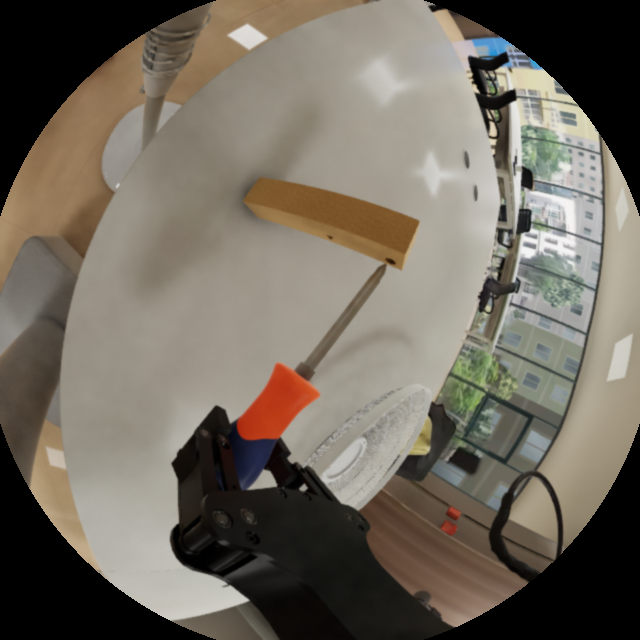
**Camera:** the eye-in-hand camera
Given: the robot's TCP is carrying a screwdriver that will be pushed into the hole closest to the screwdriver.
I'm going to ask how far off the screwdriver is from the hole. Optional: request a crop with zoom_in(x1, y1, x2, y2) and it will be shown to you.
zoom_in(330, 230, 430, 330)
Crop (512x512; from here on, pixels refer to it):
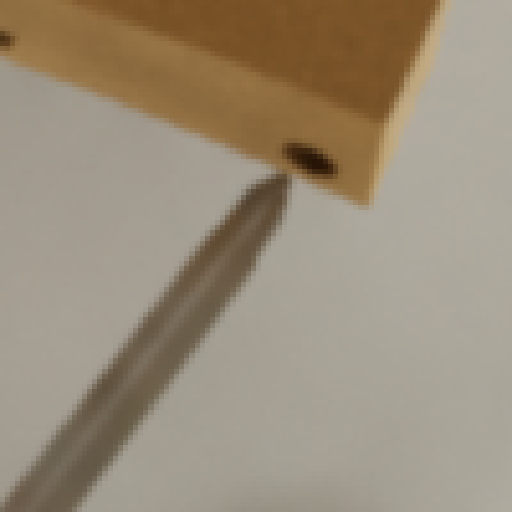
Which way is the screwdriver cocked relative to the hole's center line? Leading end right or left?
right
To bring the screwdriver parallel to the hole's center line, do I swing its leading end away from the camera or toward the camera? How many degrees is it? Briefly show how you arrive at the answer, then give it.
If it were straight, the screwdriver would be seen about 69° from end-on
It's seen about 59° from end-on
Its rear end leans 69 - 59 = 10° toward the camera, so its leading end points away from the camera
Answer: 10° toward
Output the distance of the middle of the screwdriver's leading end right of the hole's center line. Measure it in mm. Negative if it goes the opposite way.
-1.7
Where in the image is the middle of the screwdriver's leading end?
(285, 177)
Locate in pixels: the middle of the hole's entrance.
(309, 160)
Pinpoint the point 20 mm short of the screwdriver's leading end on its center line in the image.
(196, 299)
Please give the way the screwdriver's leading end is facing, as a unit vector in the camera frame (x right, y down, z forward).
[0.61, -0.77, 0.18]
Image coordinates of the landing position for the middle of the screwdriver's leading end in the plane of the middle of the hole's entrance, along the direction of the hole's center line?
(299, 148)
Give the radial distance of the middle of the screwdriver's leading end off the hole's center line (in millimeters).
2.6
